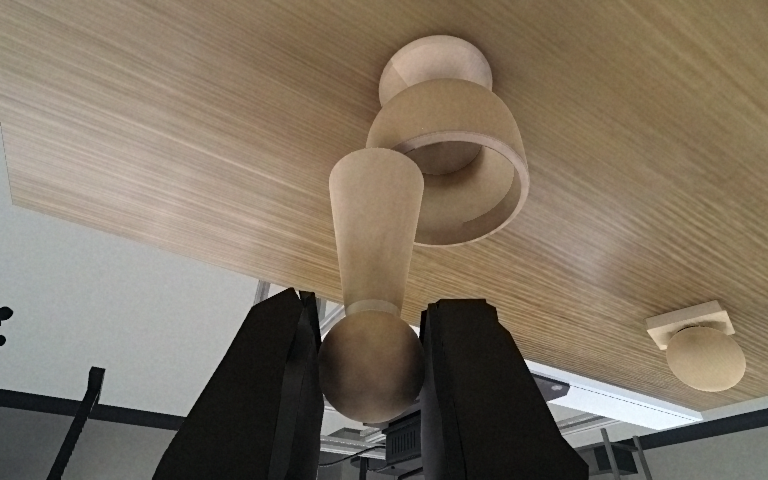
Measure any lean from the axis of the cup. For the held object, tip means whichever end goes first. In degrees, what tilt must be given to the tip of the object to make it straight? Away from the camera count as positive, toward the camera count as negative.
-2°
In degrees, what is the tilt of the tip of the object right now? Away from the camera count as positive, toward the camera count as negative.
+2°
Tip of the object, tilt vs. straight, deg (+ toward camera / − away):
-2°
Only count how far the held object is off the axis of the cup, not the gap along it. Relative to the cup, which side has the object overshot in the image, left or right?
Left
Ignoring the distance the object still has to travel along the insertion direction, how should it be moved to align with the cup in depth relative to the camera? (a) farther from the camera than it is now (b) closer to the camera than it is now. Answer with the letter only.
a
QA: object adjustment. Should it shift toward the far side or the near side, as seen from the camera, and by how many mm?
Far side, 11.9 mm
